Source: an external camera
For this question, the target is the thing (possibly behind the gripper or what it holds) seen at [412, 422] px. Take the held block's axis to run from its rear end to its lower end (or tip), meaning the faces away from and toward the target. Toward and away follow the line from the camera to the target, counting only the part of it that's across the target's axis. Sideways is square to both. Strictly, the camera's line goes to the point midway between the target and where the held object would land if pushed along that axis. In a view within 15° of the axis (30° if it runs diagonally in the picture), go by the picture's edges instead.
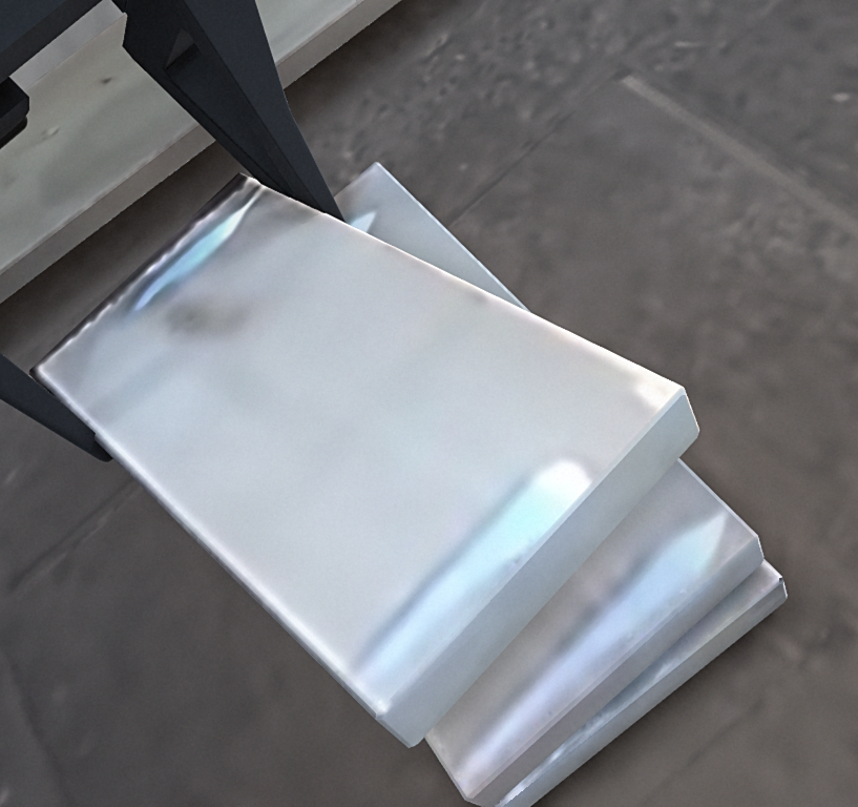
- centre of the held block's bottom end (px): [324, 414]
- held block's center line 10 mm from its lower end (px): [302, 387]
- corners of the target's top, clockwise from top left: [157, 337], [377, 158], [767, 541], [464, 802]
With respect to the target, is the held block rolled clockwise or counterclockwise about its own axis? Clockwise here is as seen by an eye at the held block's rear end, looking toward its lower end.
counterclockwise
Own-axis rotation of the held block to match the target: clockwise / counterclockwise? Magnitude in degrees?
clockwise, 12°
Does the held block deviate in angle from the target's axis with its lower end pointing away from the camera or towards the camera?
towards
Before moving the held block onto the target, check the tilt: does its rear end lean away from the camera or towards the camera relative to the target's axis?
away
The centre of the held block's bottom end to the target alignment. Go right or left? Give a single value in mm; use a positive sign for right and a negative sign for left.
13.6
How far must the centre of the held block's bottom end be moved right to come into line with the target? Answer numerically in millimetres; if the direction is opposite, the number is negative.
13.6
